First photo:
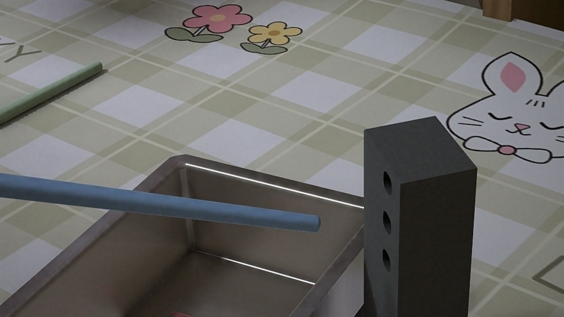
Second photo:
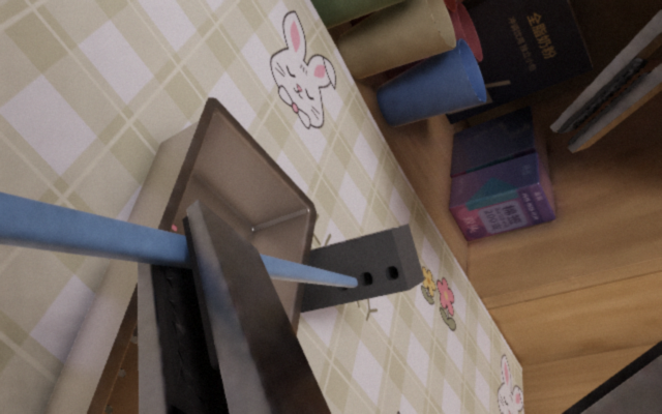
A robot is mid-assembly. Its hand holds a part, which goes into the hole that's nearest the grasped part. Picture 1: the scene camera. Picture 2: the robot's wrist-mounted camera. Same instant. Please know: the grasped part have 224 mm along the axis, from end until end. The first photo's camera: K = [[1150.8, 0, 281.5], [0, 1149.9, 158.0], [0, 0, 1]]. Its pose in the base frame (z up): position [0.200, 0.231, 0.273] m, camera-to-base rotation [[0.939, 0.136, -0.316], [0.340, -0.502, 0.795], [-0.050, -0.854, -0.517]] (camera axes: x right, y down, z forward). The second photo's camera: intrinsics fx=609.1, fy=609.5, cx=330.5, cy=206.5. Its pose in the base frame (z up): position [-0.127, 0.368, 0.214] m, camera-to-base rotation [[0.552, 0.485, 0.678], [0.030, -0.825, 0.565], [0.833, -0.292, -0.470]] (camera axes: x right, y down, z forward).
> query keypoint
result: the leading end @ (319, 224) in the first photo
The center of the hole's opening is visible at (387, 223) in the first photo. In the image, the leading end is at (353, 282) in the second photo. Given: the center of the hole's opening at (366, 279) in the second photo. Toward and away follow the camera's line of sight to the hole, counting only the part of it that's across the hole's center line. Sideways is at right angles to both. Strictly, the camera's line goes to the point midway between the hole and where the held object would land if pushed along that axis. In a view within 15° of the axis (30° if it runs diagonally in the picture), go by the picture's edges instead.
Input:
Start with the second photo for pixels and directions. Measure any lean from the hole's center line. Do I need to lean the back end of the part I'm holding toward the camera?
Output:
No.
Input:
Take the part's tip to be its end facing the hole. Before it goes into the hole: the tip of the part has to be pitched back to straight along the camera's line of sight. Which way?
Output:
Toward the lens
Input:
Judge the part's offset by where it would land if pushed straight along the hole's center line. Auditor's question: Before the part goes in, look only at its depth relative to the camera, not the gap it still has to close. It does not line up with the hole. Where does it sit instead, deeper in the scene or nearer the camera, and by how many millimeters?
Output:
Nearer the camera, 3.7 mm
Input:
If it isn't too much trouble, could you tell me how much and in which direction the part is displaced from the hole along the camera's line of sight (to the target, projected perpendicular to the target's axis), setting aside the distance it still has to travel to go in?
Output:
3.7 mm toward the camera
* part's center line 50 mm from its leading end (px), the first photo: (159, 204)
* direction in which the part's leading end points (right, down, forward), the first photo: [0.98, 0.13, 0.18]
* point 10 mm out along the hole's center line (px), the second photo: (358, 283)
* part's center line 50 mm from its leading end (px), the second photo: (323, 277)
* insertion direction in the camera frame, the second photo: [0.46, -0.10, 0.88]
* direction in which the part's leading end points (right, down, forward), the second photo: [0.29, 0.16, 0.94]
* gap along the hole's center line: 21.5 mm
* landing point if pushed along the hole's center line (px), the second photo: (370, 274)
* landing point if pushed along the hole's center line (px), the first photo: (384, 210)
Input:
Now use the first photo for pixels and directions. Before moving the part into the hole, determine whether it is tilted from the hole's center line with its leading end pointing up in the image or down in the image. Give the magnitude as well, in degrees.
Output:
down, 19°
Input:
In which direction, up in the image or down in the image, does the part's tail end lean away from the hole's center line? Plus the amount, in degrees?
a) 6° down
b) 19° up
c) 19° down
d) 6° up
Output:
b
